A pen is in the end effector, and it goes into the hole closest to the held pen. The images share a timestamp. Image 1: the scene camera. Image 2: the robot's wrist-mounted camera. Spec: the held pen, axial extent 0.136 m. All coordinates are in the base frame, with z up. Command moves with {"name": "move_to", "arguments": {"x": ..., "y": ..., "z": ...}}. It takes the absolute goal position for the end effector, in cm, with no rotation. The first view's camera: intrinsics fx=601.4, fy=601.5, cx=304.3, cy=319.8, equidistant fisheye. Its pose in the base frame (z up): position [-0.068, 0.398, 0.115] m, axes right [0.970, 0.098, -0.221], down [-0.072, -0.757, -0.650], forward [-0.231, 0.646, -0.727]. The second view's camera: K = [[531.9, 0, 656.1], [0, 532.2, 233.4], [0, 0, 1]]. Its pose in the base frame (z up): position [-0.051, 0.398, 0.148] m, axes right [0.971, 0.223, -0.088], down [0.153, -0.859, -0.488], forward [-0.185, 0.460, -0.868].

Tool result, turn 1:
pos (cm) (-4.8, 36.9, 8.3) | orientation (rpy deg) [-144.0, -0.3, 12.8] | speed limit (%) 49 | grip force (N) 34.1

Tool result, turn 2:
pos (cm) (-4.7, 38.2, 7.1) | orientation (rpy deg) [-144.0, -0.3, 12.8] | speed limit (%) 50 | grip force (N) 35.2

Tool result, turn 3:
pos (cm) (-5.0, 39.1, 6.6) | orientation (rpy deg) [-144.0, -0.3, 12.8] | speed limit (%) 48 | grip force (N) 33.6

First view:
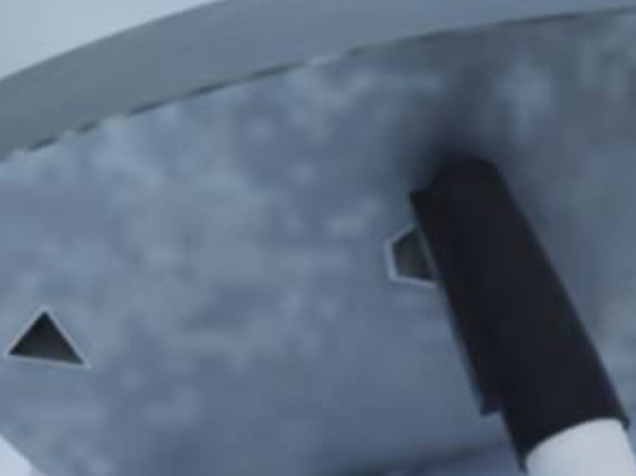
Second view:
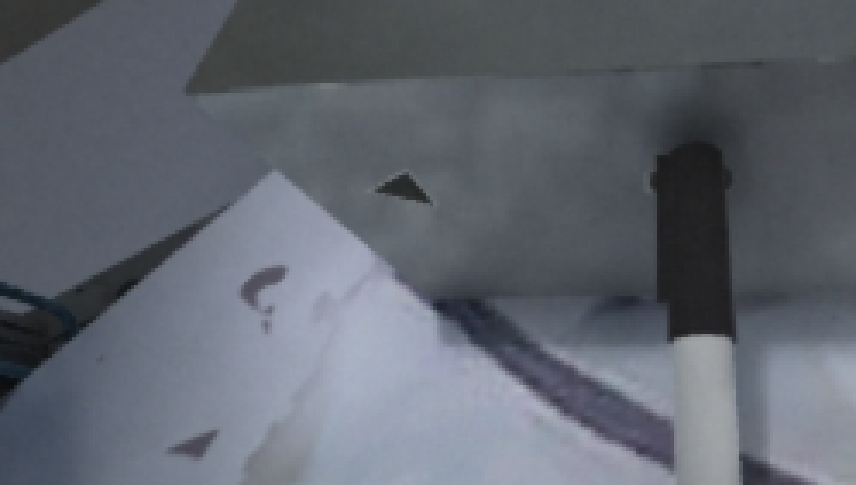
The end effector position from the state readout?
(-5.0, 39.1, 6.6)

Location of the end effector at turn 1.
(-4.8, 36.9, 8.3)
